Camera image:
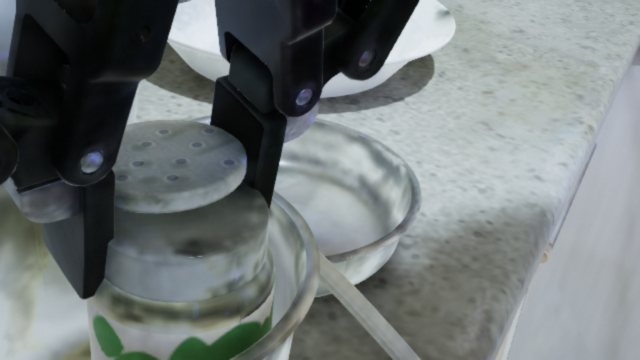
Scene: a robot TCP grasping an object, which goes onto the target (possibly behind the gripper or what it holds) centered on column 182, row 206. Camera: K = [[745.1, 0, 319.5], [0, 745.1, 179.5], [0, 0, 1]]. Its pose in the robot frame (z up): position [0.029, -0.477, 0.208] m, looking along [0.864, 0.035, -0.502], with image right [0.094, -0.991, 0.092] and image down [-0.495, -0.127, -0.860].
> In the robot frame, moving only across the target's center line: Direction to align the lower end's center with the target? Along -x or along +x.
-x
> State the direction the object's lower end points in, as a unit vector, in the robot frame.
[-0.01, -0.05, -1.00]
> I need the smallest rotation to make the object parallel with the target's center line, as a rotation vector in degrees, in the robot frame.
[3, -1, 0]
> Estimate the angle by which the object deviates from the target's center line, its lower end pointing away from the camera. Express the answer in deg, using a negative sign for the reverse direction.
-1
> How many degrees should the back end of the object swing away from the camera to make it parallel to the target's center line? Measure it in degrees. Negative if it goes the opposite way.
-1
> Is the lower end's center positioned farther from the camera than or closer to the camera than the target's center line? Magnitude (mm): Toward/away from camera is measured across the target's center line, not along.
farther, 7 mm
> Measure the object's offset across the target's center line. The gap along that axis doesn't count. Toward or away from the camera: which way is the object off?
Away from the camera
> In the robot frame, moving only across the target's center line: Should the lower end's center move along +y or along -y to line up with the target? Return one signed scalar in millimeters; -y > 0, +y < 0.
+6
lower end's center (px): (163, 171)
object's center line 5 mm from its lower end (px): (162, 153)
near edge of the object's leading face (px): (163, 215)
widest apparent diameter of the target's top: 179 px
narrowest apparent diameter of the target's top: 95 px
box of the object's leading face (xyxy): [77, 135, 246, 215]
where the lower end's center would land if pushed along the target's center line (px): (164, 190)
